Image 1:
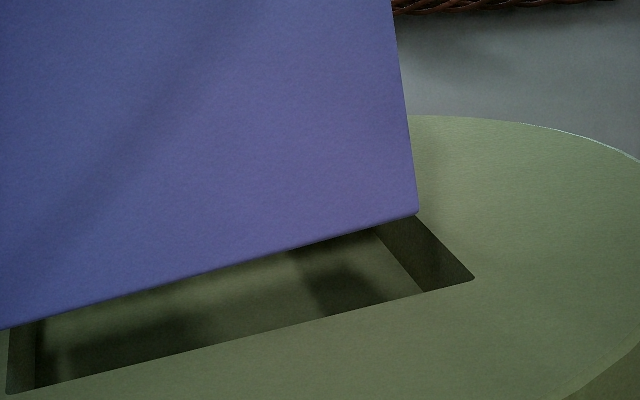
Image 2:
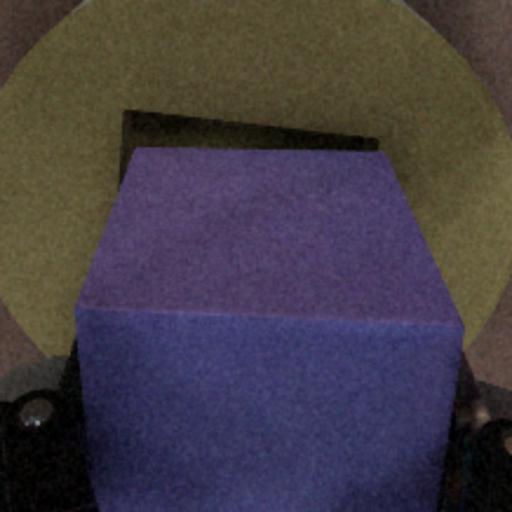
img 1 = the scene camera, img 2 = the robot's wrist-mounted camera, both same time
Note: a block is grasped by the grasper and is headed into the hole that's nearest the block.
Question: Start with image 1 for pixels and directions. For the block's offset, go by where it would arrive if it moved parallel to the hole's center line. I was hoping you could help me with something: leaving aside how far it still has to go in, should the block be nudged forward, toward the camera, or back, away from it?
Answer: back
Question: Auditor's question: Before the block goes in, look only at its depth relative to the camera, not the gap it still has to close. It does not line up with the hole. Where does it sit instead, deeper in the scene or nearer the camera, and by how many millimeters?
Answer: Nearer the camera, 0.8 mm
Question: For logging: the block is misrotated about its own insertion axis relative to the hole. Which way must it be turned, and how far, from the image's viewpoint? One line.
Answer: clockwise 6.5 degrees
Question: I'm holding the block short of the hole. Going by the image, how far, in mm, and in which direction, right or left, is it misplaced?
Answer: 5.5 mm, left
